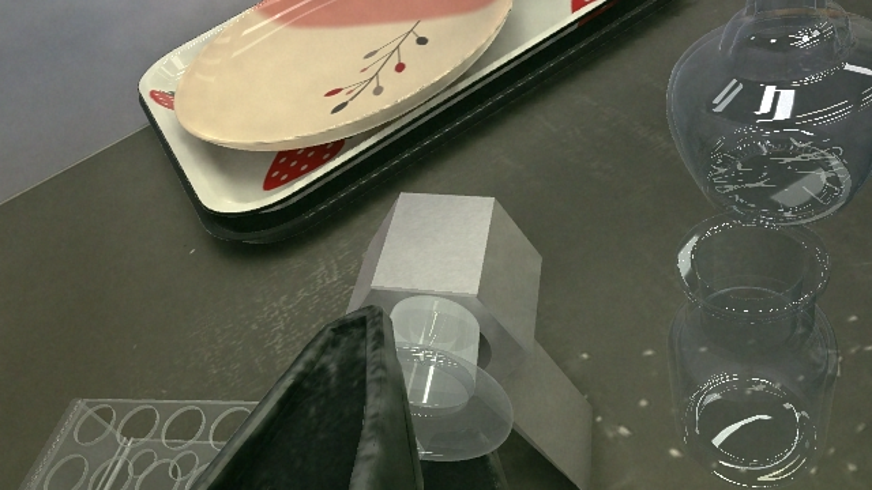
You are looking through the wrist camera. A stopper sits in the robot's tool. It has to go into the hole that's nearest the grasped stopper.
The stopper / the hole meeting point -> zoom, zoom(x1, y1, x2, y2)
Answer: zoom(260, 100, 580, 420)
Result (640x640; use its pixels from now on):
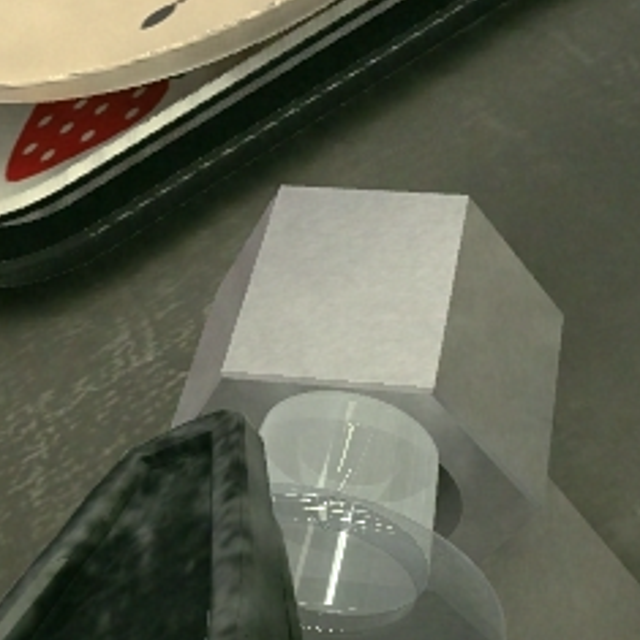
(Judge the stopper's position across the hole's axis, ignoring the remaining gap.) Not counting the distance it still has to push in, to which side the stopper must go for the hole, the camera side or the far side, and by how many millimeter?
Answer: To the far side, 10.1 mm.
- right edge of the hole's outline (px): (460, 519)
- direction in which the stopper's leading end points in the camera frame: [0.19, -0.71, 0.68]
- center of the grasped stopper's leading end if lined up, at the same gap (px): (341, 500)
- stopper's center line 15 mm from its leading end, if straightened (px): (322, 566)
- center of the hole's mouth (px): (343, 492)
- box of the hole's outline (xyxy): [226, 418, 462, 558]
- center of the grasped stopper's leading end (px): (349, 449)
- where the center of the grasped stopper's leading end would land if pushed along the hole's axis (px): (350, 442)
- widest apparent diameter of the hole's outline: 239 px
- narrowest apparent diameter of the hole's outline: 133 px
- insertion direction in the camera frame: [0.18, -0.72, 0.67]
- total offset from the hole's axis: 10.1 mm
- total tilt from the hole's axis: 1.2 deg
